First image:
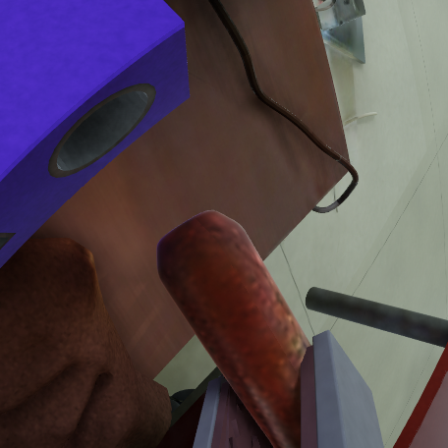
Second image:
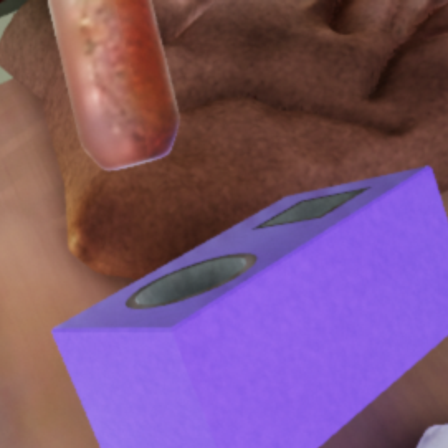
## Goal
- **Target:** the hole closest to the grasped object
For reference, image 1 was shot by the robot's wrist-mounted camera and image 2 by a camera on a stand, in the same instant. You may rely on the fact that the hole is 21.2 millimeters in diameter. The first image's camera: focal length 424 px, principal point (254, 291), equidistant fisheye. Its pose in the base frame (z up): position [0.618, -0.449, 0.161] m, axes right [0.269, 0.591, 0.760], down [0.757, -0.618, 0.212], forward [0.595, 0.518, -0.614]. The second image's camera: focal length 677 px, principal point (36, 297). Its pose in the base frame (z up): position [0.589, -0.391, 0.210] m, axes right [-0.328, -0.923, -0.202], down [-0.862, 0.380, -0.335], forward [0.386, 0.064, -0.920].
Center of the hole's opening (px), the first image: (103, 131)
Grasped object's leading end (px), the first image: (183, 224)
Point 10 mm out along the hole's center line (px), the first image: (135, 170)
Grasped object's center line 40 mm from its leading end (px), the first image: (289, 398)
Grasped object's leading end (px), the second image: (137, 164)
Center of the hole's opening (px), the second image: (189, 280)
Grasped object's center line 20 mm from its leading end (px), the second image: (111, 54)
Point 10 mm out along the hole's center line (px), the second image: (170, 230)
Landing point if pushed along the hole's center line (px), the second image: (182, 281)
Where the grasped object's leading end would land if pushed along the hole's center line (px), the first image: (106, 132)

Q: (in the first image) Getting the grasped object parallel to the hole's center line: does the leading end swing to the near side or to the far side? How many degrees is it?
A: Near side, 0.7°

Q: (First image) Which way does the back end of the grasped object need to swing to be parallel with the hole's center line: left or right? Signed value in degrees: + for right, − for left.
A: 9.5

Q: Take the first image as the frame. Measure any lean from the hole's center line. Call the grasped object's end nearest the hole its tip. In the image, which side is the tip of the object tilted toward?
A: Right

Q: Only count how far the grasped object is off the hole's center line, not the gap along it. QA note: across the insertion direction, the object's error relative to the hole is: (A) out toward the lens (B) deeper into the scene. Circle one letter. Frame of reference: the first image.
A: B

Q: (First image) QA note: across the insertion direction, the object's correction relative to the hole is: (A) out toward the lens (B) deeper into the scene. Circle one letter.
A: A
